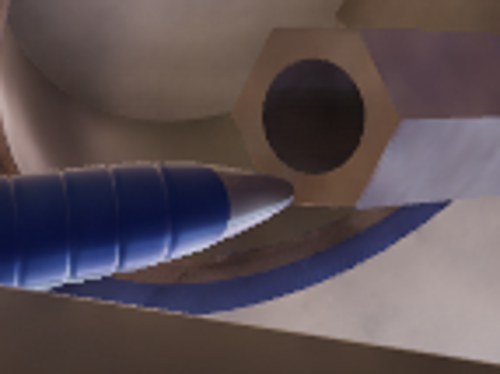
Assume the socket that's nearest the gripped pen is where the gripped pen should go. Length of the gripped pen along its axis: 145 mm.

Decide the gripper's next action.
Tilt the gripped pen's tail end 3.0° up in the image and 4.1° closer to the camera, pivoting on its leading end. Move the gripped pen 8 mm up in the image and 2 mm closer to the camera. Then guide it straight in.
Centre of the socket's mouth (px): (312, 116)
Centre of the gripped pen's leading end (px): (284, 191)
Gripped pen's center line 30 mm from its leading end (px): (87, 222)
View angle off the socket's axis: 33.9°
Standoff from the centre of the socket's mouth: 3 mm
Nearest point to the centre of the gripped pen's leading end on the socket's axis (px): (298, 116)
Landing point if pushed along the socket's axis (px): (298, 190)
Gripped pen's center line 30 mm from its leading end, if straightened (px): (102, 205)
